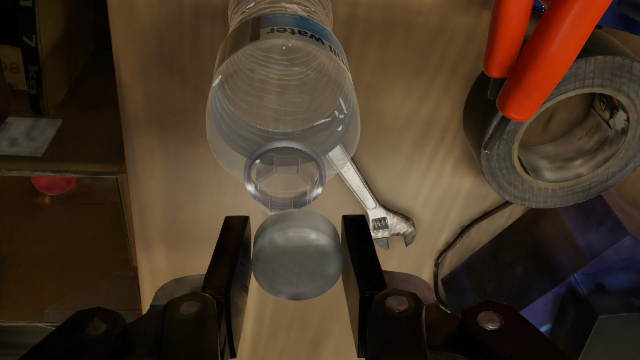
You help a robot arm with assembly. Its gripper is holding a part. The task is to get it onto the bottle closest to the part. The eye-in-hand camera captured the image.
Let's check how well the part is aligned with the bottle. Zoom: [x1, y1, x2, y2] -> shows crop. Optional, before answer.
[190, 100, 380, 290]
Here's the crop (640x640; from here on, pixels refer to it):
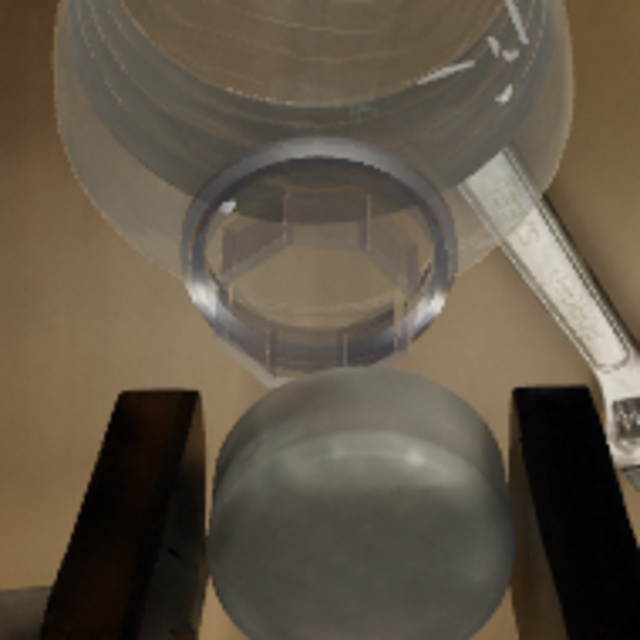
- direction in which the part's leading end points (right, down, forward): [-0.04, -0.53, 0.85]
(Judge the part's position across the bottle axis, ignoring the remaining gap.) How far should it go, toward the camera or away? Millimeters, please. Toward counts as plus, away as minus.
-1.8 mm
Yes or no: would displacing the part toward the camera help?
No
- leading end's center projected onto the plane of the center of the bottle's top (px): [356, 303]
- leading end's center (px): [360, 488]
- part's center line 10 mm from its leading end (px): [360, 564]
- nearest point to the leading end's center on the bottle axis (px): [314, 503]
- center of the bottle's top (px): [316, 317]
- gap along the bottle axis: 0.0258 m
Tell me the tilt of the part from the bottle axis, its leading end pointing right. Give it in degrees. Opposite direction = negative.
1
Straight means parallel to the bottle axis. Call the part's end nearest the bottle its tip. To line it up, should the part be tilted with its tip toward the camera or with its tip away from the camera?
Tilt it 7° with its tip toward the camera.
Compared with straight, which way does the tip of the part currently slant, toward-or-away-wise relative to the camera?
Away from the camera
